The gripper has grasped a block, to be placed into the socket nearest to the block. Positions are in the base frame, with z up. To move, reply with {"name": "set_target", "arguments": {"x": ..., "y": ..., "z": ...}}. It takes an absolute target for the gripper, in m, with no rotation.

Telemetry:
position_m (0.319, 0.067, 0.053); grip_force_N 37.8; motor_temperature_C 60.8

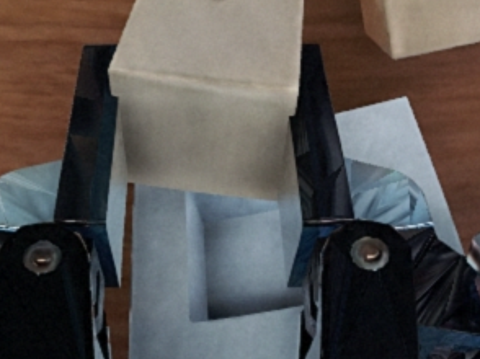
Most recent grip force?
37.8 N

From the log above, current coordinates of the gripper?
(0.319, 0.067, 0.053)

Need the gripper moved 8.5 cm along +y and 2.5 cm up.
{"name": "set_target", "arguments": {"x": 0.319, "y": 0.152, "z": 0.078}}
